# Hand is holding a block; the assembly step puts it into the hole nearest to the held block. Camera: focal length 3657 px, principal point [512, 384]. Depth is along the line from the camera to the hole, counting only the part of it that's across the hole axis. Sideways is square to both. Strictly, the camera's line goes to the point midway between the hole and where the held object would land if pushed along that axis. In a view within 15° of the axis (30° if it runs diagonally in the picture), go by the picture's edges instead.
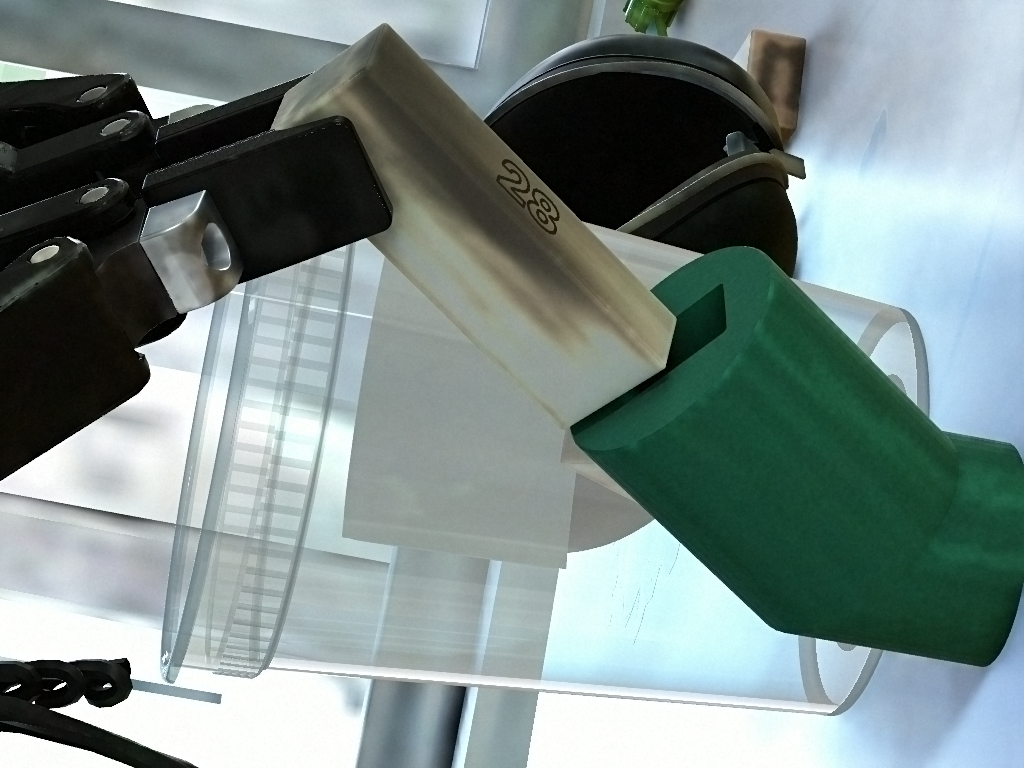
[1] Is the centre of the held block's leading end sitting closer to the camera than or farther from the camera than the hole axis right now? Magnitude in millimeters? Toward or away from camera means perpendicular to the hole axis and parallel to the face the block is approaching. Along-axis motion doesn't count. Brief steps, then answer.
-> Leading end at [620, 375], hole at [668, 347]
Gap along the axis ≈ 1.8 mm
Pushed straight in, it lands at [627, 382]
Its miss has a component of 4.9 px farther from the camera
Scale that way ≈ 2.44 px/mm
Offset = 4.9 / 2.44 = 2.0 mm
Answer: 2.0 mm farther
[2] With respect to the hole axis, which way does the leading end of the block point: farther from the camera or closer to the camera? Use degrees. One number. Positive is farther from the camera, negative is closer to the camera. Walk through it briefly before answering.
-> If it were straight, the block would be seen about 65° from end-on
It's seen about 68° from end-on
Its tail end leans 68 - 65 = 3° farther from the camera, so its leading end points closer to the camera
Answer: -3
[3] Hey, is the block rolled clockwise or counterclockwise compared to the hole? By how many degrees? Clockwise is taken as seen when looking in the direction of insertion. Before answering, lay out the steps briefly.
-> Across its leading end, its midline runs from [568, 407] to [673, 343]
Matched to the hole, that would run from [567, 415] to [674, 336]
So it's rolled about 11° clockwise
Answer: 11 degrees clockwise
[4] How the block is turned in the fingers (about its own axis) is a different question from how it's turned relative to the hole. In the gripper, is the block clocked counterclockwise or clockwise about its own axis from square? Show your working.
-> Across its leading end, its midline runs from [568, 407] to [673, 343]
Square in the fingers, that would run from [567, 416] to [674, 335]
So it's rolled about 12° clockwise
Answer: clockwise
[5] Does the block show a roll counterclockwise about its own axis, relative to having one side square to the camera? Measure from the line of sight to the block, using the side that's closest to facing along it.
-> no
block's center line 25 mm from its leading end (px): [525, 280]
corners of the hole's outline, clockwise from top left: [612, 363], [723, 281], [727, 329], [613, 412]
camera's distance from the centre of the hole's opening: 63.5 cm
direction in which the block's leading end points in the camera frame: [0.67, 0.66, 0.36]
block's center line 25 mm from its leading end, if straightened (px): [525, 284]
